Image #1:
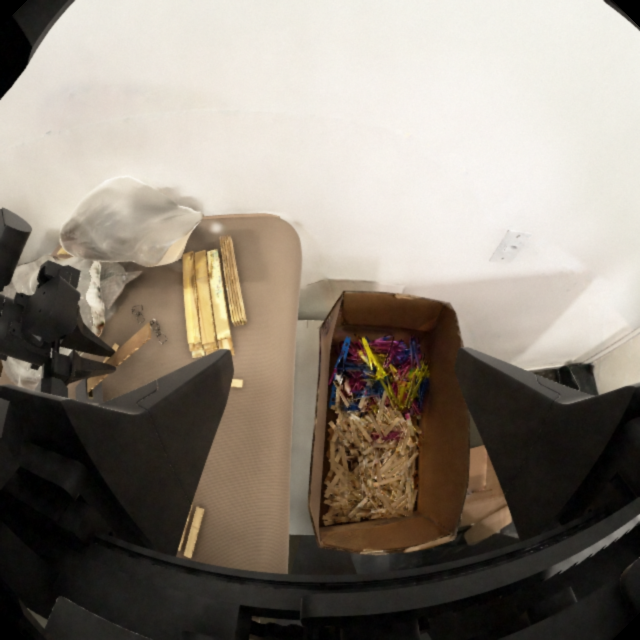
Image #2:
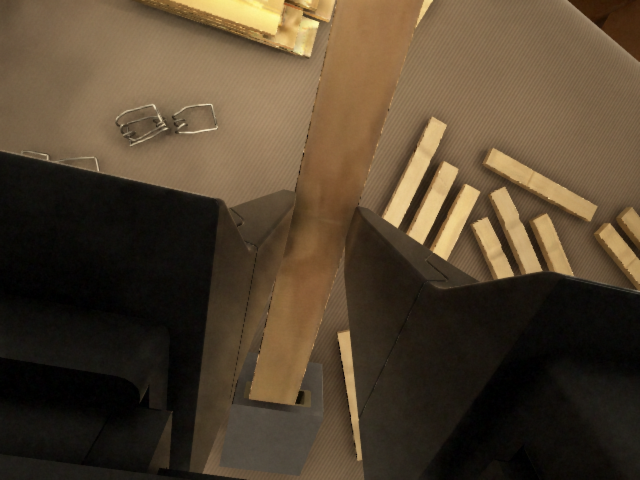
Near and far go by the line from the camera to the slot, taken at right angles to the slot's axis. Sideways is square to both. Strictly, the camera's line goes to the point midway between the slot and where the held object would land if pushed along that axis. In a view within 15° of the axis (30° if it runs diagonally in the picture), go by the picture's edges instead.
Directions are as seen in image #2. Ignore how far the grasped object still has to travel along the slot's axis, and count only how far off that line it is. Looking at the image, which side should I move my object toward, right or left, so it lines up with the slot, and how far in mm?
Right, 1.9 mm
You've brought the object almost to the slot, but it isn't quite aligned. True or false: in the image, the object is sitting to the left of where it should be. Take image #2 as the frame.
True
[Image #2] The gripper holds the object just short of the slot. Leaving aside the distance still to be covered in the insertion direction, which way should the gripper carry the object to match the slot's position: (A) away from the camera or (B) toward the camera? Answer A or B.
A
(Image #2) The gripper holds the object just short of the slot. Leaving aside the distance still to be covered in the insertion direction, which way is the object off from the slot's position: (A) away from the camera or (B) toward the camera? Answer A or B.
B
